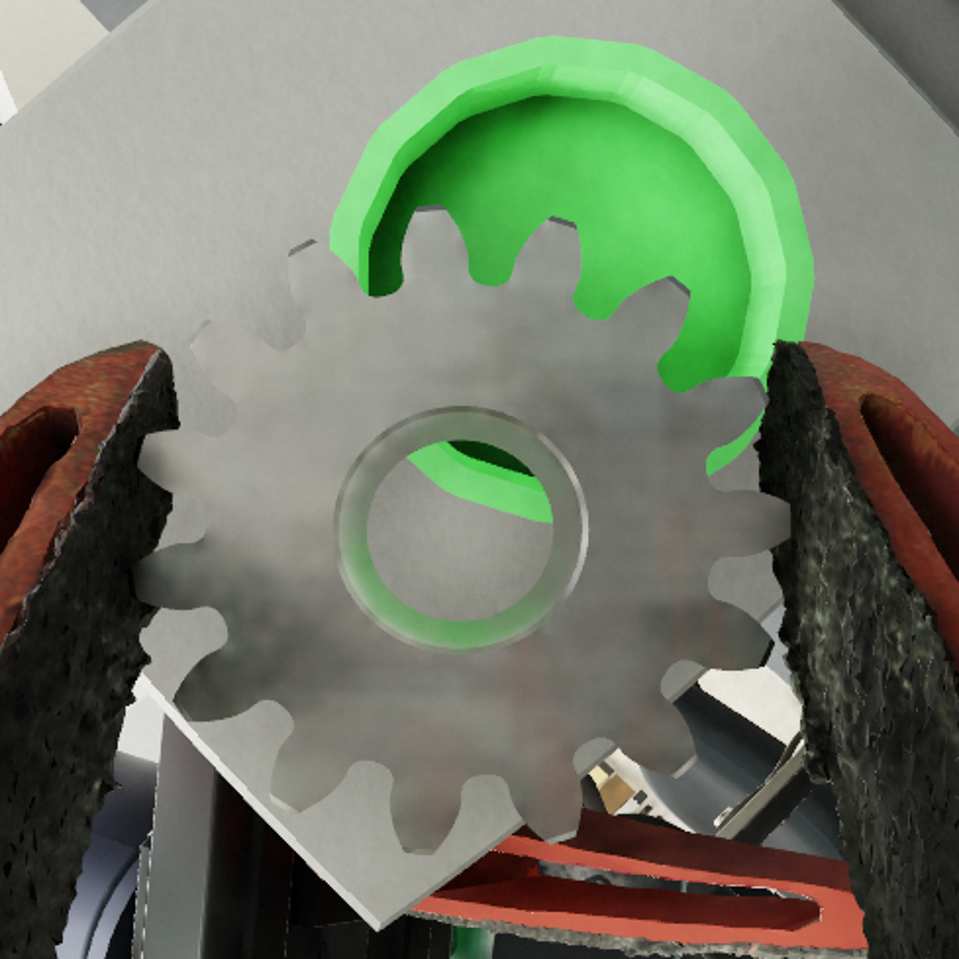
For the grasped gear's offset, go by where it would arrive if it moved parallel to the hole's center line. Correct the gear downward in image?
No

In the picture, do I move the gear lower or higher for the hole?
Move it higher in the picture.

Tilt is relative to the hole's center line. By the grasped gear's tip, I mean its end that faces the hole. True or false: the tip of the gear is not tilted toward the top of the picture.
True

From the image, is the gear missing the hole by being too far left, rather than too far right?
Yes

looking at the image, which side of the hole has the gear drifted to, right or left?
left
